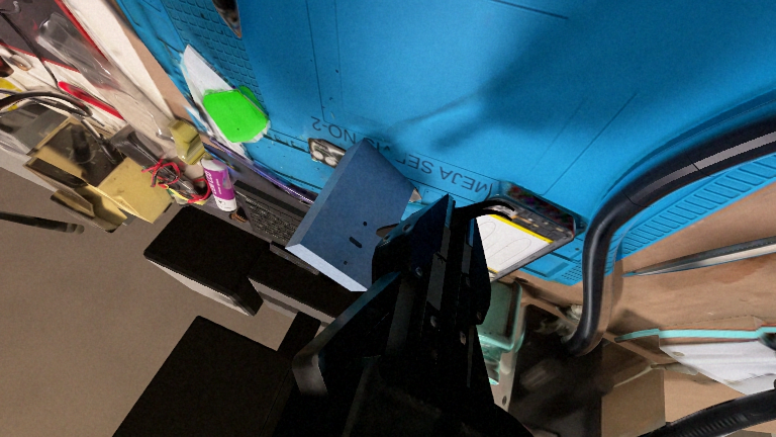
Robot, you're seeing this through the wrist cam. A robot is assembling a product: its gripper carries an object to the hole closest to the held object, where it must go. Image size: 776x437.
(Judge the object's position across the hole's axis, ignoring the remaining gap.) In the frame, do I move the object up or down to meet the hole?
down

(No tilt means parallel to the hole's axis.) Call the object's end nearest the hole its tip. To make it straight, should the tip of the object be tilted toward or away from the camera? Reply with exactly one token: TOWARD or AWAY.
TOWARD

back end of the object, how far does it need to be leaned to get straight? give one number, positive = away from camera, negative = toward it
+5°

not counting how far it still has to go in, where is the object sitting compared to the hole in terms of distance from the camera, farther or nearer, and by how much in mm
farther, 2.9 mm

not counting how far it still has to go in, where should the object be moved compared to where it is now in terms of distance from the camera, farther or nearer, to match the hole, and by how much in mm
nearer, 2.9 mm

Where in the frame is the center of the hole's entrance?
(355, 242)

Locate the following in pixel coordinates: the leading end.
(378, 234)

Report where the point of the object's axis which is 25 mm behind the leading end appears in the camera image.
(398, 229)

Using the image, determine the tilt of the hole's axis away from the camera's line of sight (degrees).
33

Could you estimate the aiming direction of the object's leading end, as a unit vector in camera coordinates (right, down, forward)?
[-0.56, 0.17, 0.81]

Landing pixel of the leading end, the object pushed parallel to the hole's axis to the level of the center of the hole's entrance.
(357, 238)

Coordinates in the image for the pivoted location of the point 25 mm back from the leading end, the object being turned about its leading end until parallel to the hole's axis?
(401, 229)
